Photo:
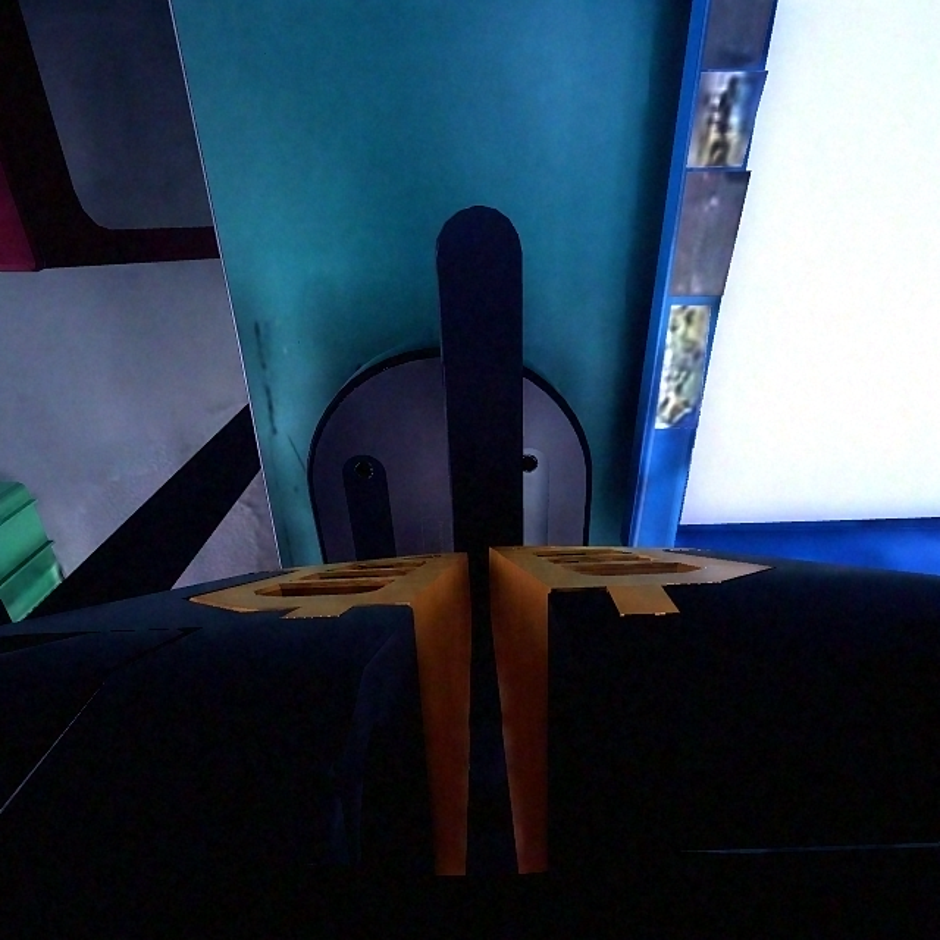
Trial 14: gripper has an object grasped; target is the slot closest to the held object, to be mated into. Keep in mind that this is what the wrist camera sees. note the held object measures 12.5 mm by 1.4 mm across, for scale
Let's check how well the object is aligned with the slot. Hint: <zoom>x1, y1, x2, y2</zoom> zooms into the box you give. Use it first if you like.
<zoom>360, 610, 690, 940</zoom>
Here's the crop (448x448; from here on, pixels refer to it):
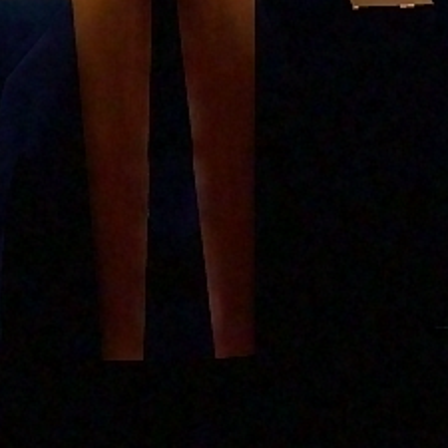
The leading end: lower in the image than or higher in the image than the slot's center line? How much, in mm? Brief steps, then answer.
Leading end at (186, 232), slot at (190, 276)
Gap along the axis ≈ 11.1 mm
Pushed straight in, it lands at (186, 243)
Its miss has a component of 32.8 px toward the top of the picture
Scale that way ≈ 6.67 px/mm
Offset = 32.8 / 6.67 = 4.9 mm
Final answer: 4.9 mm higher
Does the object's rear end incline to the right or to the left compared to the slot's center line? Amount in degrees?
1° left
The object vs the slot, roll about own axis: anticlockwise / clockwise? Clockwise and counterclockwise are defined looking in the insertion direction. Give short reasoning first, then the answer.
Across its leading end, its midline runs from (163, 239) to (209, 226)
Matched to the slot, that would run from (162, 233) to (210, 231)
So it's rolled about 14° anticlockwise
Final answer: anticlockwise
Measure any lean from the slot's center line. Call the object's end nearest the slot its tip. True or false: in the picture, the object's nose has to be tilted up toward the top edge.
True
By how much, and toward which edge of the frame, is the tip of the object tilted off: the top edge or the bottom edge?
27° toward the bottom edge
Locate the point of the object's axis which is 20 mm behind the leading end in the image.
(183, 144)
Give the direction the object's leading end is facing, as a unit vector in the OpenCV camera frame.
[0.04, 0.91, 0.41]
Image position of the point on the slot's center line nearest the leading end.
(190, 267)
